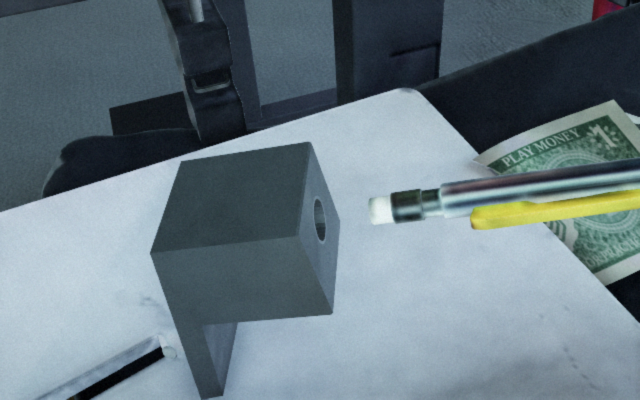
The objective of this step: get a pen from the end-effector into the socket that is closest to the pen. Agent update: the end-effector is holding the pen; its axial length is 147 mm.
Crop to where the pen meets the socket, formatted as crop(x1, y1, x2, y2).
crop(240, 40, 520, 320)
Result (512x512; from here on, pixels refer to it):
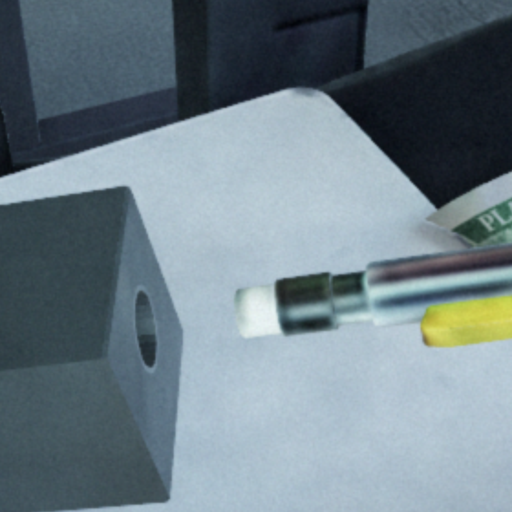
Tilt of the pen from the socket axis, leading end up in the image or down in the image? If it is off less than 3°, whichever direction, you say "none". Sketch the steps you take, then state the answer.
Leading end at (238, 313)
30 mm back along its center line: (486, 280)
If it were straight, that would be at (486, 283)
The difference has a component of 2.5 px up in the image
At about 8.44 px/mm, that's 2.5 / 8.44 = 0.3 mm
Its tail end leans asin(0.3 / 30) = 1° that way, so its leading end points down in the image
Final answer: none
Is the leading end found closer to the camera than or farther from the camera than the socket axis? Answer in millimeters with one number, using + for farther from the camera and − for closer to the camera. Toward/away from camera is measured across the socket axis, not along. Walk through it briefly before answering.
Leading end at (238, 313), socket at (146, 329)
Gap along the axis ≈ 12.6 mm
Pushed straight in, it lands at (142, 325)
Its miss has a component of 3.6 px closer to the camera
Scale that way ≈ 1.97 px/mm
Offset = 3.6 / 1.97 = 1.8 mm
Final answer: -1.8
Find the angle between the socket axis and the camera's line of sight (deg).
75
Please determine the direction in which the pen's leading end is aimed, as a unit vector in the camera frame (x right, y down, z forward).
[-0.96, 0.13, 0.25]
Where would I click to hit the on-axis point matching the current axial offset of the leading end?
(241, 317)
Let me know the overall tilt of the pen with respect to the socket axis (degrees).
1
